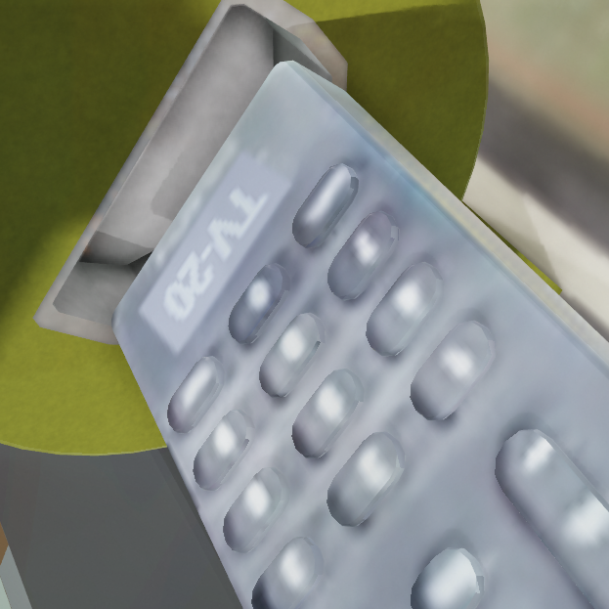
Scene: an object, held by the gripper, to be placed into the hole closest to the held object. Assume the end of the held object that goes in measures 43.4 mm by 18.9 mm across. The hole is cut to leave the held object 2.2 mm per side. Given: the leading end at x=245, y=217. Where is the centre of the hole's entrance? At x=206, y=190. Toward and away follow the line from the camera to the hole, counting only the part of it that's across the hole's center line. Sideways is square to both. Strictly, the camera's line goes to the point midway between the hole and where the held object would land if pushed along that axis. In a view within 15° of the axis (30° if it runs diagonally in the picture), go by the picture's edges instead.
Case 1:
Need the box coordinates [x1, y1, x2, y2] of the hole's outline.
[54, 7, 331, 329]

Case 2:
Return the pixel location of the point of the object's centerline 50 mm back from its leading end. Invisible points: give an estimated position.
x=433, y=480

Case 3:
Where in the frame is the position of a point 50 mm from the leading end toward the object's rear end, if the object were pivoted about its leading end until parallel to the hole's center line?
x=462, y=466

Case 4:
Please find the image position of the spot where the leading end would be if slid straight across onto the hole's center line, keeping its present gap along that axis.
x=228, y=216

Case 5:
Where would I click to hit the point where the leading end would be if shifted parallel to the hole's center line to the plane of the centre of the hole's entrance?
x=223, y=191

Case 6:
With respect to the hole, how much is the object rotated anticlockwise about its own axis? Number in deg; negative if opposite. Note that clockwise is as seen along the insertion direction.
0

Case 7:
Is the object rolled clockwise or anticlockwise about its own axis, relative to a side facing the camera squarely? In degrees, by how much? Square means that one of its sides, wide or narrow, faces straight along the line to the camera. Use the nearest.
anticlockwise, 26°

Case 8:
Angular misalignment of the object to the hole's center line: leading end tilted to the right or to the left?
right

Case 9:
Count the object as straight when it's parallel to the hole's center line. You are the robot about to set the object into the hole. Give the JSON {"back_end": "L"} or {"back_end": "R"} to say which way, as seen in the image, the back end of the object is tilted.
{"back_end": "L"}

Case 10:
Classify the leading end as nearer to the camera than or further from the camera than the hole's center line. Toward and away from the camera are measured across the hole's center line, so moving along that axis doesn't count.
further

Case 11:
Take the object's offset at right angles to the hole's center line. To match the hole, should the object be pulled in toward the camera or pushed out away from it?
Pulled in

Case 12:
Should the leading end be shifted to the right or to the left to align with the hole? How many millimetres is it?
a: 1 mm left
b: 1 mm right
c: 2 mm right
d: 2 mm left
d

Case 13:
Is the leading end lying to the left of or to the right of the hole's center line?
right
